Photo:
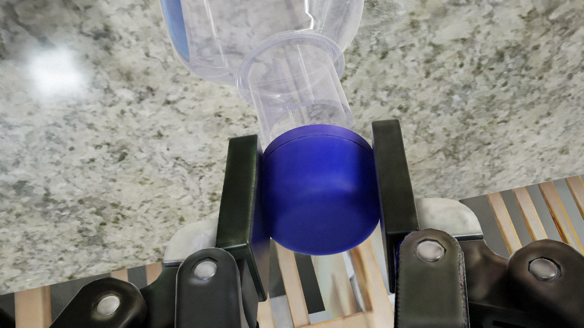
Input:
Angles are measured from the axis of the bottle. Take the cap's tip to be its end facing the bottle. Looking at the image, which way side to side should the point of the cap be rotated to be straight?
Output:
Left

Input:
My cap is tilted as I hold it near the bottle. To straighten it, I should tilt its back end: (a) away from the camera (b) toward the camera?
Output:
a

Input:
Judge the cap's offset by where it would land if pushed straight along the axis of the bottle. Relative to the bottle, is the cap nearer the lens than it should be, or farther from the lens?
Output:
Farther

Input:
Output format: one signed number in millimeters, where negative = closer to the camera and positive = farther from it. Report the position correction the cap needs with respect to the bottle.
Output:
-3
